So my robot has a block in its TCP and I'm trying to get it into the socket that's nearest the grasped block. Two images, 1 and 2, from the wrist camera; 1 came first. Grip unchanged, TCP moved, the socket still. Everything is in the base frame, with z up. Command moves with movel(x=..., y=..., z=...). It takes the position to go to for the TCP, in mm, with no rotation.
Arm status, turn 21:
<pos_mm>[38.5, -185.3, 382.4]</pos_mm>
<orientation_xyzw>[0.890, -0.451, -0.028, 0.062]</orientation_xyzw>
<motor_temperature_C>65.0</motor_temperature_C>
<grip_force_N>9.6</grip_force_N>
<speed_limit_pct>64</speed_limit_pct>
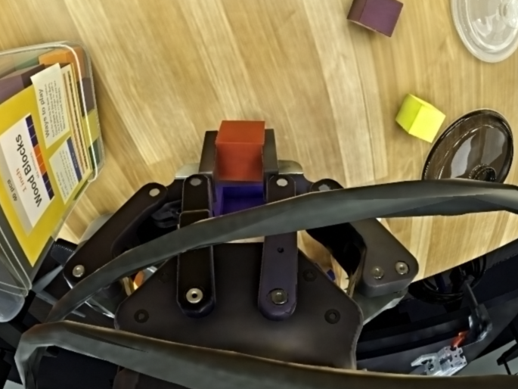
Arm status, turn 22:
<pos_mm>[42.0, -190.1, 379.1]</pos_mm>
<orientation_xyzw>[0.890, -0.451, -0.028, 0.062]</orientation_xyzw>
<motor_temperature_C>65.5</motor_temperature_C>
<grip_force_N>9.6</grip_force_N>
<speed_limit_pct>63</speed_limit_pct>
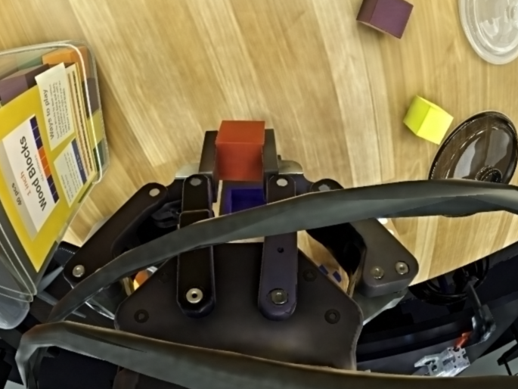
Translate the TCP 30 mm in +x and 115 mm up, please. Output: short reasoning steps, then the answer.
Now at [42.0, -190.1, 379.1]
Move by [30.0, 0.0, 115.0]
x: 42.0 + 30.0 = 72.0
y: -190.1 + 0.0 = -190.1
z: 379.1 + 115.0 = 494.1
Answer: movel(x=72.0, y=-190.1, z=494.1)
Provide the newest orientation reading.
[0.890, -0.451, -0.028, 0.062]
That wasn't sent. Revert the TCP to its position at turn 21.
movel(x=38.5, y=-185.3, z=382.4)
